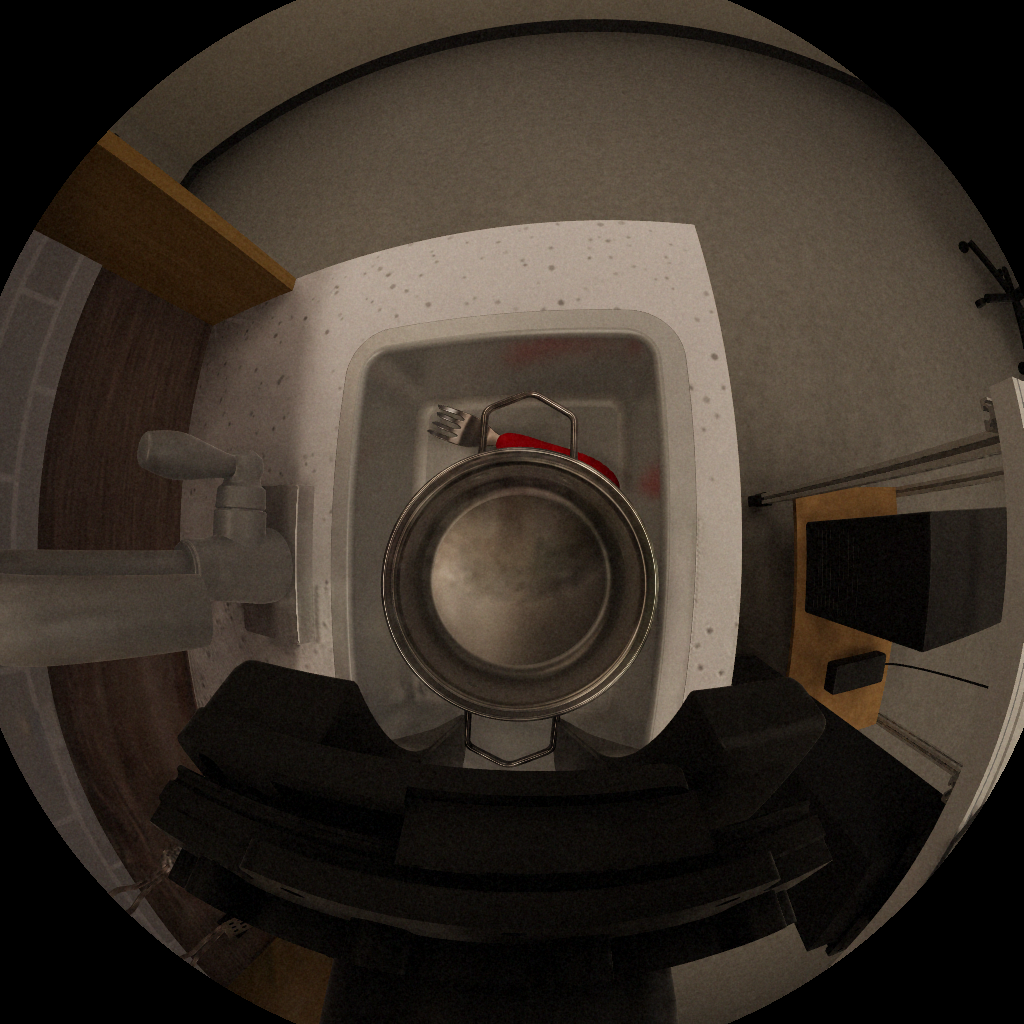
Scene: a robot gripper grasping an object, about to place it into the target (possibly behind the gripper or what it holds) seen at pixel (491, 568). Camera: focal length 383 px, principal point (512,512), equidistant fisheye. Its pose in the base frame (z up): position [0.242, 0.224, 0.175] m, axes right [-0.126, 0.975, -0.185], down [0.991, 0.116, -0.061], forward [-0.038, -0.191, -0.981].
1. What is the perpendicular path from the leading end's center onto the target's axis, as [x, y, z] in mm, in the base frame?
[-2.1, -15.8, 0.0]
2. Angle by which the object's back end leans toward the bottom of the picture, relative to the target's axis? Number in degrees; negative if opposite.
-2
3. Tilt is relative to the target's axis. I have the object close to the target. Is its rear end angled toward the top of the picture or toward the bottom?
Top
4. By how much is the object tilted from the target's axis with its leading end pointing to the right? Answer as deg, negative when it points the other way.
-10
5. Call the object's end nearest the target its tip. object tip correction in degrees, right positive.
10
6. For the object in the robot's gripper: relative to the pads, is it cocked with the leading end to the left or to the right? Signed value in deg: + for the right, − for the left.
0
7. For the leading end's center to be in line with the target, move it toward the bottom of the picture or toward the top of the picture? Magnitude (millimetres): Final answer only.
up, 4.1 mm
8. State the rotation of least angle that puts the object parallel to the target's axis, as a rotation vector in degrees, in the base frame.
[10, 3, 0]
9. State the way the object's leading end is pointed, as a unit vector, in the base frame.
[0.05, -0.17, -0.98]
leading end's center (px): (519,581)
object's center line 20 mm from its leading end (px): (520,586)
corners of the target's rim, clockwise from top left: (365,352), (654,331), (638,791), (359,752)
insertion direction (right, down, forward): [0.18, 0.06, 0.98]
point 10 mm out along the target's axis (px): (485,570)
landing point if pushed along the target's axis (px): (524,578)
